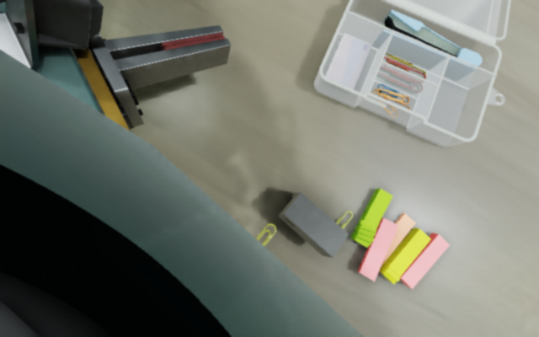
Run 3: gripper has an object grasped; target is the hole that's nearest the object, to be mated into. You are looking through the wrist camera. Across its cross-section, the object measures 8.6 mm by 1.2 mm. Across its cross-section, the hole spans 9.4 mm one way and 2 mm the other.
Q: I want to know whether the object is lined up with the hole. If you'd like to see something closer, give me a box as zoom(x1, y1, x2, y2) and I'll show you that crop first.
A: zoom(220, 180, 320, 280)
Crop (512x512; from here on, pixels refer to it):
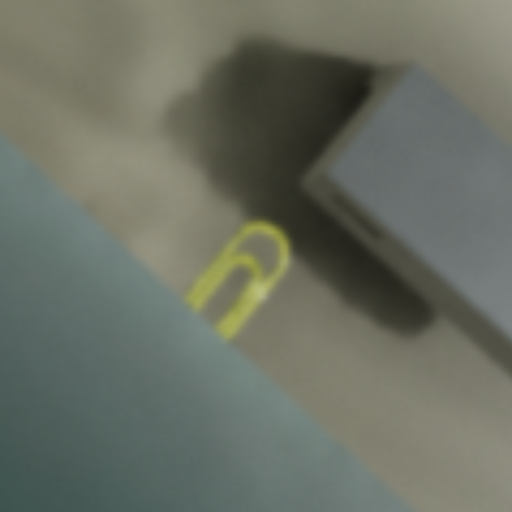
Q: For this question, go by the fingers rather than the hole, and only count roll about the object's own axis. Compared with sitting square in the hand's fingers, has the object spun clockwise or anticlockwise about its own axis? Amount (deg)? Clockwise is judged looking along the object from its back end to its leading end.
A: Unclear from this view: probably between 3 deg clockwise and 31 deg anticlockwise. I'd look again from closer, or from another side.
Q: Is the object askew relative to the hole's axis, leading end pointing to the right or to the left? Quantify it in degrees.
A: 1 deg right
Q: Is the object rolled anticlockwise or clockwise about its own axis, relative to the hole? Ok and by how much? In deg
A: Unclear from this view: probably between 6 deg clockwise and 28 deg anticlockwise. A closer look or another angle would help.
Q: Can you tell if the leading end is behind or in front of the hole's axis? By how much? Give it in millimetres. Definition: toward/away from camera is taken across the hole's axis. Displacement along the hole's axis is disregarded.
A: Can't tell exactly from this view: probably between 2.0 mm in front and 10.0 mm behind. A closer look or another angle would help.
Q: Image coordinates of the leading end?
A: (278, 229)
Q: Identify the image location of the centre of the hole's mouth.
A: (356, 217)
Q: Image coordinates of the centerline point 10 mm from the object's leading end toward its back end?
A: (233, 284)
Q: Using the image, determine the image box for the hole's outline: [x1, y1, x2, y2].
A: [332, 195, 381, 239]
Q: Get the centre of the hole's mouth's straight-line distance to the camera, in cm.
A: 16.6 cm
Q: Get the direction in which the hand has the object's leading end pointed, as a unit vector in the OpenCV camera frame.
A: [0.65, -0.72, 0.23]
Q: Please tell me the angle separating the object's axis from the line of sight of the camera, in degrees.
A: 87
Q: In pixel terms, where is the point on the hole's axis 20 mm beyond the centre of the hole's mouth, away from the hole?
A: (269, 330)
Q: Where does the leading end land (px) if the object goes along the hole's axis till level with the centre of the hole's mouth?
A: (314, 184)
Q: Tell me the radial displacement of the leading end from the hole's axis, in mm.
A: 7.8
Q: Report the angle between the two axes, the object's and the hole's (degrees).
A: 6
